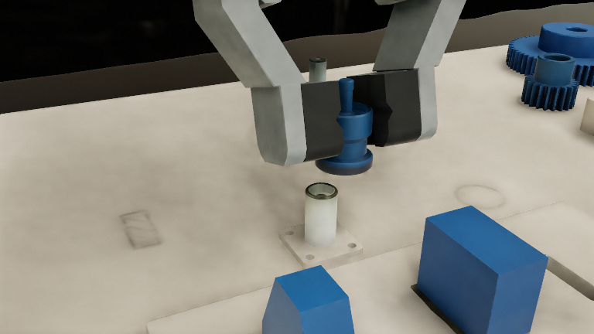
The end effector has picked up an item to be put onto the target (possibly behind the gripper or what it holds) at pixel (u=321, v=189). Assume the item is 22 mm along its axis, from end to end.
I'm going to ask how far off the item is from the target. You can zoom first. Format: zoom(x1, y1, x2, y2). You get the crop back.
zoom(260, 60, 430, 230)
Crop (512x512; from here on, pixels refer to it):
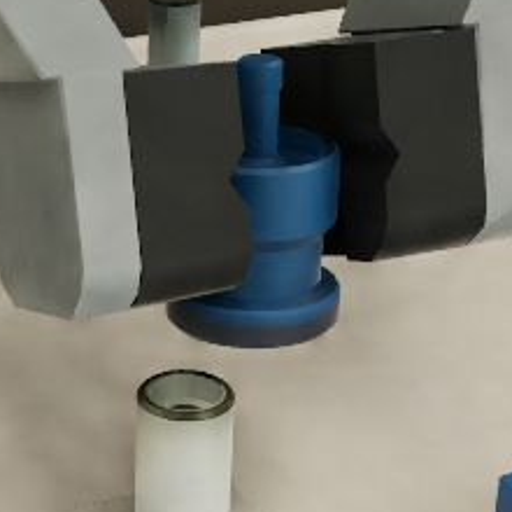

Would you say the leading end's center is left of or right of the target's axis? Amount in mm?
5 mm right

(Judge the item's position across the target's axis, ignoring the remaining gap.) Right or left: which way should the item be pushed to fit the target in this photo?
It should be pushed to the left.

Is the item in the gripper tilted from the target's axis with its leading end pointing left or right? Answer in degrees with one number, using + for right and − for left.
1

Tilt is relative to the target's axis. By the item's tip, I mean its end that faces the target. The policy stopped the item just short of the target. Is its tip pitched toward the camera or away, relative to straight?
Its tip is pitched toward the camera.

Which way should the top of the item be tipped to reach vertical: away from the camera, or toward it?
toward

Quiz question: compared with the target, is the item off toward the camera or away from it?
Away from it

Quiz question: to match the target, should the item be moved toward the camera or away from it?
Toward it

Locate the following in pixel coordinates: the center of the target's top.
(185, 391)

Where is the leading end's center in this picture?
(252, 316)

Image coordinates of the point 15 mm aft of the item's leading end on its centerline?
(256, 143)

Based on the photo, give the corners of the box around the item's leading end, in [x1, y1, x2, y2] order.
[165, 285, 338, 351]

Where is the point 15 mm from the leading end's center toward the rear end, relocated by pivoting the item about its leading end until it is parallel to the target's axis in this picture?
(260, 148)

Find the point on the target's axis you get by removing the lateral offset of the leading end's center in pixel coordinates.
(187, 322)

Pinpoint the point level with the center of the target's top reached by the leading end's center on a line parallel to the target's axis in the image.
(248, 385)
